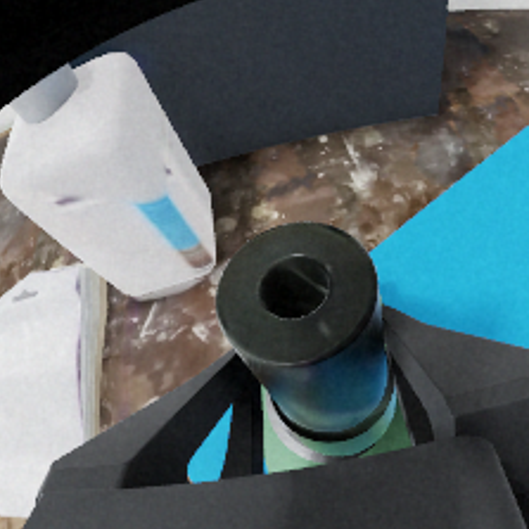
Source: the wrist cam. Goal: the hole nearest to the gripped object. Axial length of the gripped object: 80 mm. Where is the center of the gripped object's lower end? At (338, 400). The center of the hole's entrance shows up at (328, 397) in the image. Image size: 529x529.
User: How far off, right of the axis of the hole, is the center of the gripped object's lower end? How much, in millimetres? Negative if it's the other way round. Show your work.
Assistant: Leading end at (338, 400), hole at (328, 397)
Gap along the axis ≈ 14.7 mm
Pushed straight in, it lands at (341, 405)
Its miss has a component of 12.9 px right
Scale that way ≈ 2.4 px/mm
Offset = 12.9 / 2.4 = 5.4 mm
Answer: 5.4

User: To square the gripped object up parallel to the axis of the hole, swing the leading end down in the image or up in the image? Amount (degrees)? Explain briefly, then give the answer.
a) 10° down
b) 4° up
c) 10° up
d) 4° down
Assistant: Leading end at (338, 400)
50 mm back along its center line: (317, 343)
If it were straight, that would be at (323, 373)
The difference has a component of 30.8 px up in the image
At about 3.49 px/mm, that's 30.8 / 3.49 = 8.8 mm
Its back end leans asin(8.8 / 50) = 10° that way, so its leading end points down in the image
Answer: c

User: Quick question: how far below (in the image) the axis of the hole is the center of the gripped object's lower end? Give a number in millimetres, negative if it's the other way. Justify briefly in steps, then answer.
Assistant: Leading end at (338, 400), hole at (328, 397)
Gap along the axis ≈ 14.7 mm
Pushed straight in, it lands at (341, 405)
Its miss has a component of 8.1 px down in the image
Scale that way ≈ 2.37 px/mm
Offset = 8.1 / 2.37 = 3.4 mm
Answer: 3.4

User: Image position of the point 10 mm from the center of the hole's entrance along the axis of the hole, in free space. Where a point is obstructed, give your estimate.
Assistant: (326, 393)

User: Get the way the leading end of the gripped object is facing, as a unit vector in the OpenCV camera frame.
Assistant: [0.13, 0.51, 0.85]

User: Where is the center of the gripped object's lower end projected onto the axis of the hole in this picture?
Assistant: (325, 391)

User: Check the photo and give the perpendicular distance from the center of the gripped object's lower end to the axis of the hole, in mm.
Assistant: 6.4 mm

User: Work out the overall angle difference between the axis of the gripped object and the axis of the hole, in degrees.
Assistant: 10°
